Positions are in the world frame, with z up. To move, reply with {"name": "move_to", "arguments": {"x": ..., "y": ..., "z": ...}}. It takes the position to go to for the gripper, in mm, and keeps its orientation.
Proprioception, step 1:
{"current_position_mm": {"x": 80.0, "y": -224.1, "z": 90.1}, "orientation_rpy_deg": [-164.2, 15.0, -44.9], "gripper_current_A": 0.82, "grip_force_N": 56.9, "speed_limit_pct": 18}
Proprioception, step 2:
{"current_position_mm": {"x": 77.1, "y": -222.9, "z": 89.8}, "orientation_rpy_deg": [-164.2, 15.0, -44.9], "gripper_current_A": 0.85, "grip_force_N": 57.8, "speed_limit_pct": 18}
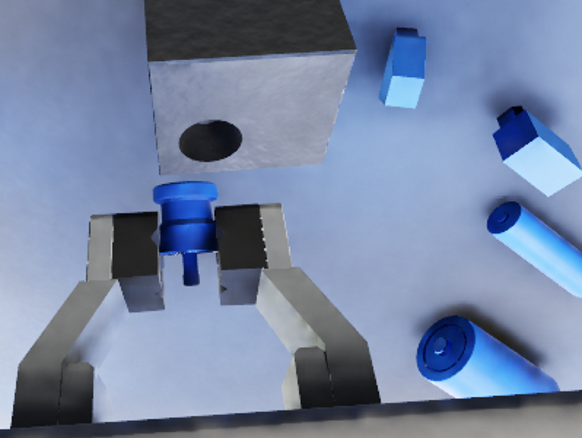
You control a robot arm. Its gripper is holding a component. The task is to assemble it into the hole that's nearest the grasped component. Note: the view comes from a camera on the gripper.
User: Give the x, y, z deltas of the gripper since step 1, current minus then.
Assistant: {"x": -2.9, "y": 1.2, "z": -0.3}

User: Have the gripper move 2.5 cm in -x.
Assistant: {"name": "move_to", "arguments": {"x": 52.1, "y": -222.9, "z": 89.8}}
